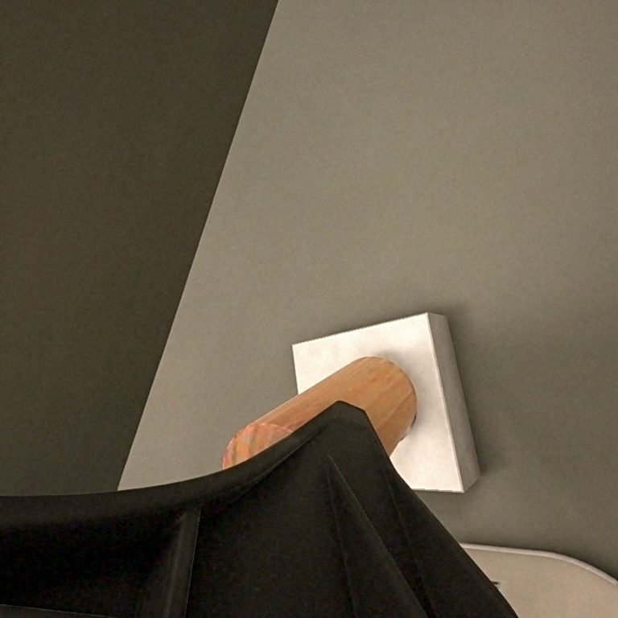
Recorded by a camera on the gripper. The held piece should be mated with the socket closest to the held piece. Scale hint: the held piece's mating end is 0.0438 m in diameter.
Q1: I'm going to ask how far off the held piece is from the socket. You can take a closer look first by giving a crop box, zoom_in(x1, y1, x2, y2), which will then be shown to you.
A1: zoom_in(300, 260, 490, 450)
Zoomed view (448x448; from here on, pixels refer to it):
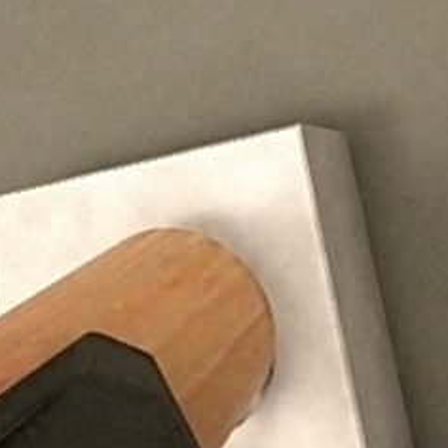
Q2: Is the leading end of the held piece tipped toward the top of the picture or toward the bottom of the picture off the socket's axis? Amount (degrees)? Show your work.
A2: Leading end at (176, 323)
10 mm back along its center line: (161, 338)
If it were straight, that would be at (153, 328)
The difference has a component of 11.5 px toward the bottom of the picture
At about 4.86 px/mm, that's 11.5 / 4.86 = 2.4 mm
Its rear end leans asin(2.4 / 10) = 14° that way, so its leading end points toward the top of the picture
So: up, 14°
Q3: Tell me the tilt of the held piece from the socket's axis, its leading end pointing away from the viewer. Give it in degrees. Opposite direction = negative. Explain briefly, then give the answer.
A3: Leading end at (176, 323)
10 mm back along its center line: (161, 338)
If it were straight, that would be at (153, 328)
The difference has a component of 4.0 px toward the viewer
At about 4.03 px/mm, that's 4.0 / 4.03 = 1.0 mm
Its rear end leans asin(1.0 / 10) = 6° that way, so its leading end points away from the viewer
So: 6
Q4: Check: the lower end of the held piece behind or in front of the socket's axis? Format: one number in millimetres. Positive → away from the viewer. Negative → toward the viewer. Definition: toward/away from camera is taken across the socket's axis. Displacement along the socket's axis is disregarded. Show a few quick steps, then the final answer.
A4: Leading end at (176, 323), socket at (176, 333)
Gap along the axis ≈ 9.4 mm
Pushed straight in, it lands at (196, 319)
Its miss has a component of 23.2 px toward the viewer
Scale that way ≈ 3.78 px/mm
Offset = 23.2 / 3.78 = 6.1 mm
So: -6.1
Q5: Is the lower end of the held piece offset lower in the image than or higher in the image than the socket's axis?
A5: higher
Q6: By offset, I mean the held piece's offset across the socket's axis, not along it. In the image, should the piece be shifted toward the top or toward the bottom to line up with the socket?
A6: Toward the bottom
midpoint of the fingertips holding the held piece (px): (28, 440)
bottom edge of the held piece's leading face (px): (210, 417)
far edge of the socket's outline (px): (93, 351)
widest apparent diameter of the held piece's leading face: 204 px
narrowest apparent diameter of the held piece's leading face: 174 px
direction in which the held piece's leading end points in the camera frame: [0.48, -0.11, 0.87]
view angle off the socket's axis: 30°
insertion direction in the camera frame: [0.63, 0.08, 0.78]
